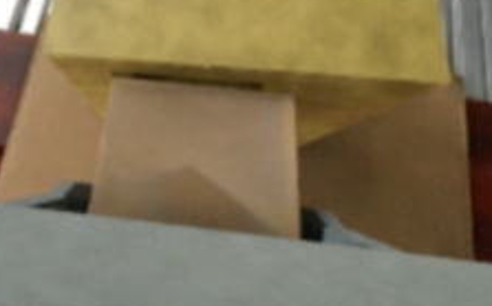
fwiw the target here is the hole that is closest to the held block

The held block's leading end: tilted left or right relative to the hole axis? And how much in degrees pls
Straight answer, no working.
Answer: 1° right
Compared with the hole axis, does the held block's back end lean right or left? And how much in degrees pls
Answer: 1° left
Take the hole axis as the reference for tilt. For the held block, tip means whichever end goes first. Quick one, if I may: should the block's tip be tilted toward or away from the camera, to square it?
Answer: Toward
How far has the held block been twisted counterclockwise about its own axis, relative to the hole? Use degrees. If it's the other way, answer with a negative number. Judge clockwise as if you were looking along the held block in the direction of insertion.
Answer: 0
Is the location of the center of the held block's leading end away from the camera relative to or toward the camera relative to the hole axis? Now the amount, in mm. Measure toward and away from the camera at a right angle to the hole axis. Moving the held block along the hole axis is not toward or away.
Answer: Unclear from this view: probably between 17 mm toward and 0 mm. A closer look or another angle would help.
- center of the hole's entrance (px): (197, 98)
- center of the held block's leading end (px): (197, 114)
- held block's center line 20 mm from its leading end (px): (193, 167)
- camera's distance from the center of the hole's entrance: 17.1 cm
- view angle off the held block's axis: 71°
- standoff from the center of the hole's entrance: 7 mm
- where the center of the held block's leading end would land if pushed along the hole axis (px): (198, 95)
